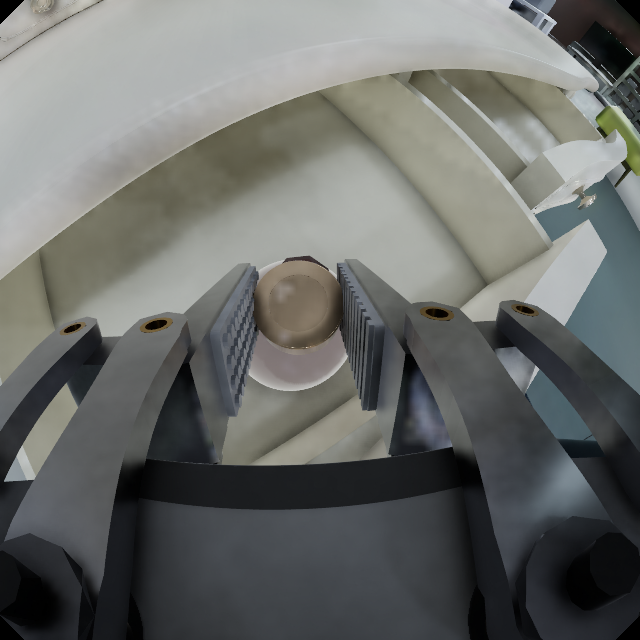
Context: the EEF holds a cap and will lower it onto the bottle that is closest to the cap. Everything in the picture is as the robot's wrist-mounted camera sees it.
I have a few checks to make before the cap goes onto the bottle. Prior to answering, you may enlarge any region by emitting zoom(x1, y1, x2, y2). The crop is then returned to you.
zoom(170, 230, 370, 430)
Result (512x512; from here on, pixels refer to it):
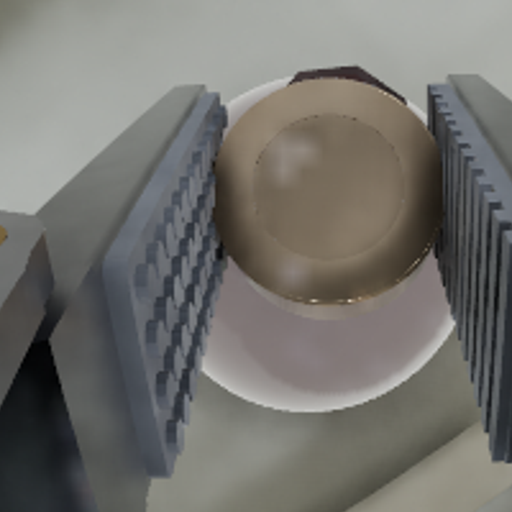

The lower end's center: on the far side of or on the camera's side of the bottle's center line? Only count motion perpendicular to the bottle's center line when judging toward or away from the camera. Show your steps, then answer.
Lower end at (331, 215), bottle at (338, 134)
Gap along the axis ≈ 4.4 mm
Pushed straight on, it lands at (328, 223)
Its miss has a component of 88.5 px towards the camera
Scale that way ≈ 6.49 px/mm
Offset = 88.5 / 6.49 = 13.6 mm
Final answer: Camera's side

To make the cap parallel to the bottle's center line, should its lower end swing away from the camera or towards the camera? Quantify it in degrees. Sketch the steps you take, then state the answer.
Lower end at (331, 215)
10 mm back along its center line: (329, 195)
If it were straight, that would be at (336, 195)
The difference has a component of 1.6 px towards the camera
At about 7.59 px/mm, that's 1.6 / 7.59 = 0.2 mm
Its top leans asin(0.2 / 10) = 1° that way, so its lower end points away from the camera
Final answer: 1° towards

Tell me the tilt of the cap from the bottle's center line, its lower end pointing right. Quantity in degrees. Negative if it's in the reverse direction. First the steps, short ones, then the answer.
Lower end at (331, 215)
10 mm back along its center line: (329, 195)
If it were straight, that would be at (336, 195)
The difference has a component of 7.0 px left
At about 7.92 px/mm, that's 7.0 / 7.92 = 0.9 mm
Its top leans asin(0.9 / 10) = 5° that way, so its lower end points right
Final answer: 5

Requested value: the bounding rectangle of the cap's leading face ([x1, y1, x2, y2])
[227, 118, 435, 320]

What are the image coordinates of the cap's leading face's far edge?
(353, 120)

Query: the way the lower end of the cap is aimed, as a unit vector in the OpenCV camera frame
[-0.04, 0.23, 0.97]

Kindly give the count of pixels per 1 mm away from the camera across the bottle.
6.2

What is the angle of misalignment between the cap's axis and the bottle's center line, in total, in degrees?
5
